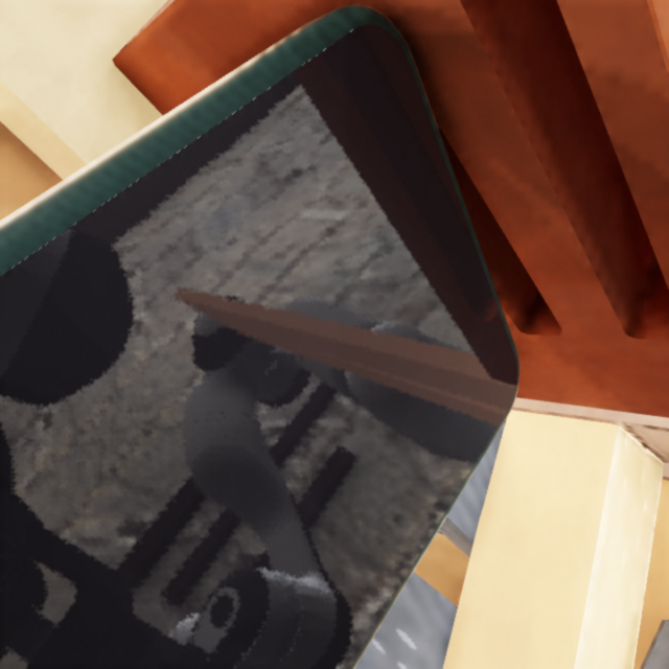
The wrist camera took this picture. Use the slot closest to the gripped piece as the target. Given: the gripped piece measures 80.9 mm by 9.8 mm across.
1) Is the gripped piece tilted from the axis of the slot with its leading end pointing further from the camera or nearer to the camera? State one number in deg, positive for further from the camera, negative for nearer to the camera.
+7.9

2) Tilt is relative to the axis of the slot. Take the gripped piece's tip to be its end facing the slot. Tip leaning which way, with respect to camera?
Away from the camera.

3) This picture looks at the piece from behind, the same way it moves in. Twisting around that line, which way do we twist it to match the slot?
Counterclockwise.

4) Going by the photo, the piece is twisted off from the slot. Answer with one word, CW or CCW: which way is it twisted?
CW

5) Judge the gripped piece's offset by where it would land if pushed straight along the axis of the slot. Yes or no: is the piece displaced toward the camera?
Yes

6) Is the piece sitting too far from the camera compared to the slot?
No

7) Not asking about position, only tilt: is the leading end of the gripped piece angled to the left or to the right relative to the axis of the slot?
Right

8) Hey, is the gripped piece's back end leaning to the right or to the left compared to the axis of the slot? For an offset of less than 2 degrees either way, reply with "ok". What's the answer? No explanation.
Left
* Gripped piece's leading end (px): (455, 224)
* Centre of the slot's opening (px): (465, 214)
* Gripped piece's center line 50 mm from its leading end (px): (280, 427)
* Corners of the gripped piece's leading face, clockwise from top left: (360, 37), (405, 18), (525, 364), (487, 358)
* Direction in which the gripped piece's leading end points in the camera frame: [0.59, -0.66, 0.46]
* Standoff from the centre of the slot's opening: 7 mm
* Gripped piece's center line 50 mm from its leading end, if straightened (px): (332, 473)
